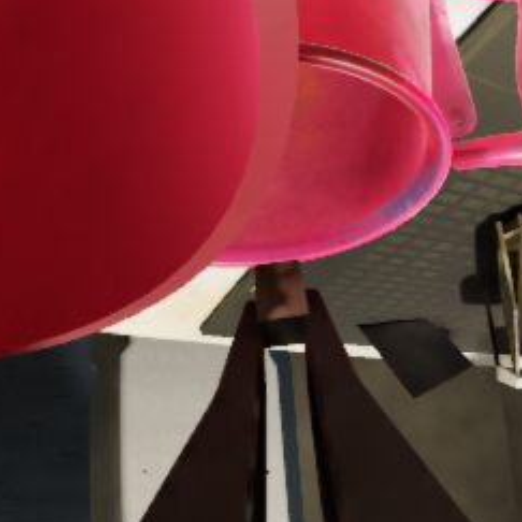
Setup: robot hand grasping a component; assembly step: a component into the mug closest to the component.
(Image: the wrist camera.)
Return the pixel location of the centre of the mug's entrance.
[250, 183]
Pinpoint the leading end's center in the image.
[277, 278]
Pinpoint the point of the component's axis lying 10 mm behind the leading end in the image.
[280, 318]
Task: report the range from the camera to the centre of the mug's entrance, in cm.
15.7 cm
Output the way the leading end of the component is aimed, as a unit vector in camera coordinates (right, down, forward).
[-0.09, -0.92, 0.39]
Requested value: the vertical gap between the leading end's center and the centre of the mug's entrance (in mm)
22.4
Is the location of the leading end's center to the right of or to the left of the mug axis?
right
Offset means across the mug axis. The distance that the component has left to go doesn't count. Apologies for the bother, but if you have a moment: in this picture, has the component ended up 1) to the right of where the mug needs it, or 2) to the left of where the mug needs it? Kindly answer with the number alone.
1
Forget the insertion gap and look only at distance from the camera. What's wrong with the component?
Too far from the camera.
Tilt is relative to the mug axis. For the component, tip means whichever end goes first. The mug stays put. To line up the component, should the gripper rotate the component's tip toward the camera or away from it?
Rotate the tip 4° toward the camera.
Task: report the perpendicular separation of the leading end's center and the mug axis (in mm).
7.2
